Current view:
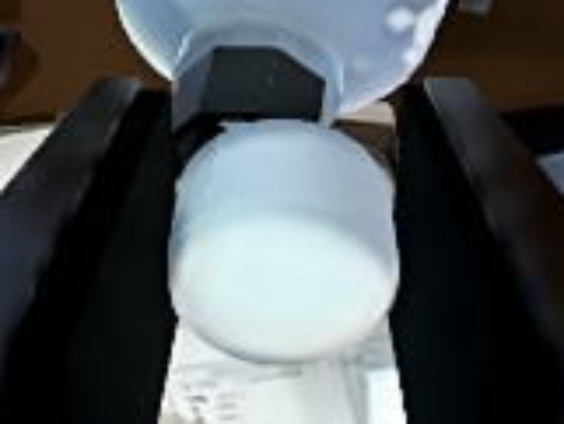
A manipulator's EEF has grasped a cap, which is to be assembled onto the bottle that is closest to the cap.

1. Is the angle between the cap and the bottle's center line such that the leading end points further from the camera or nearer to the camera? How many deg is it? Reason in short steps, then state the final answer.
If it were straight, the cap would be seen about 56° from end-on
It's seen about 40° from end-on
Its tail end leans 56 - 40 = 16° nearer to the camera, so its leading end points further from the camera
=> further, 16 degrees

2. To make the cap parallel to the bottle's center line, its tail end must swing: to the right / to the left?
left

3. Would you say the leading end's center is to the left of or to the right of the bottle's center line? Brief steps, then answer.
Leading end at [283, 208], bottle at [242, 164]
Gap along the axis ≈ 4.0 mm
Pushed straight on, it lands at [287, 177]
Its miss has a component of 47.2 px to the right
Scale that way ≈ 9.54 px/mm
Offset = 47.2 / 9.54 = 4.9 mm
=> right
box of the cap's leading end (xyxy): [177, 119, 389, 284]
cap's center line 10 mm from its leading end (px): [281, 277]
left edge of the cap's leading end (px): [176, 195]
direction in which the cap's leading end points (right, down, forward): [0.02, -0.65, 0.76]
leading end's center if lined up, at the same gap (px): [236, 195]
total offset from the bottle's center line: 5.0 mm
